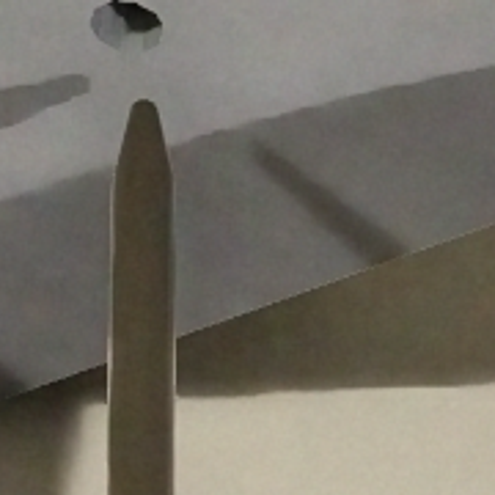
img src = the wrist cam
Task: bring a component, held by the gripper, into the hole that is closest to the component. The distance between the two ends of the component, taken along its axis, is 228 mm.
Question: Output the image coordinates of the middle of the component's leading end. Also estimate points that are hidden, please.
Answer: (144, 110)

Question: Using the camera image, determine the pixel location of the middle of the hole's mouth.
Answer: (127, 27)

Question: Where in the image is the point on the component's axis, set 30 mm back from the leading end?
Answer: (142, 366)

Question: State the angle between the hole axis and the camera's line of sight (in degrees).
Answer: 50°

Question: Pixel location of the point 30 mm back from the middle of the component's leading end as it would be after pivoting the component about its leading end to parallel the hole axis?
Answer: (102, 409)

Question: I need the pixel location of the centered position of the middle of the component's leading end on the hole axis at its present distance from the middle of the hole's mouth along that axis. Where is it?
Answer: (118, 84)

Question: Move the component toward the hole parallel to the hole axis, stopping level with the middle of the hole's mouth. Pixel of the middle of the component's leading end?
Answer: (152, 53)

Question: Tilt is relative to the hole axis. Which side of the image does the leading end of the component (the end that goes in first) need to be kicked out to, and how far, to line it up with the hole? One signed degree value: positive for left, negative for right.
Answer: -5°

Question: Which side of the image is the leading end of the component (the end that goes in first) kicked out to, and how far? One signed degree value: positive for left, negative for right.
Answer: 5°

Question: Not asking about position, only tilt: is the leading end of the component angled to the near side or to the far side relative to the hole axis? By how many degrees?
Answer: far side, 11°

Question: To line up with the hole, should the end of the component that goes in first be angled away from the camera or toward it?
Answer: toward

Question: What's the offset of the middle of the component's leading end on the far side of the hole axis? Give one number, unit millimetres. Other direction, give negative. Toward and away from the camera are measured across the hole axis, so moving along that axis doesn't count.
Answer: 2.7

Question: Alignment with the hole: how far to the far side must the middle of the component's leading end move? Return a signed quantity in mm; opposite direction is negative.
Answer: -2.7

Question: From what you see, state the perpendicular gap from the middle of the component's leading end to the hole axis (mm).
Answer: 3.7 mm
